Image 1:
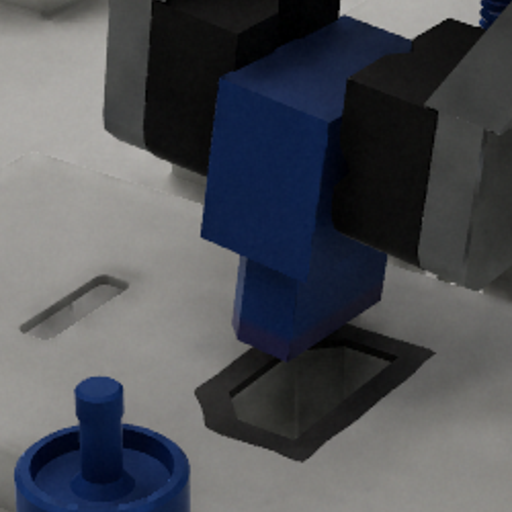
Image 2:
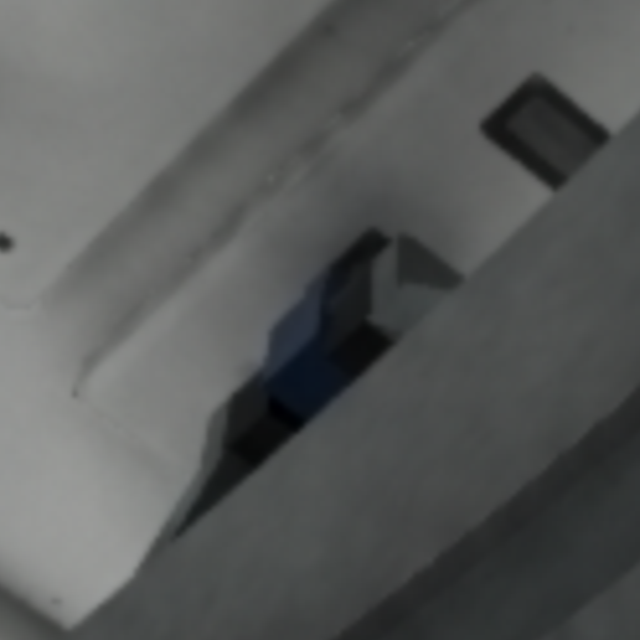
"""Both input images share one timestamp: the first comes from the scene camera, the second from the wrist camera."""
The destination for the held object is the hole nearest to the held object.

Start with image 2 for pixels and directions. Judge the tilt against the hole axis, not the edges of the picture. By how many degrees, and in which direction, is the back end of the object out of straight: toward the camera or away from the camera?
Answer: 6.5°, toward the camera
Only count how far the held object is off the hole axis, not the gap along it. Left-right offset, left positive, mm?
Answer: 6.2 mm
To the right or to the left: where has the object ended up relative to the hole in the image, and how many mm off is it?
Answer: To the left, 6.2 mm
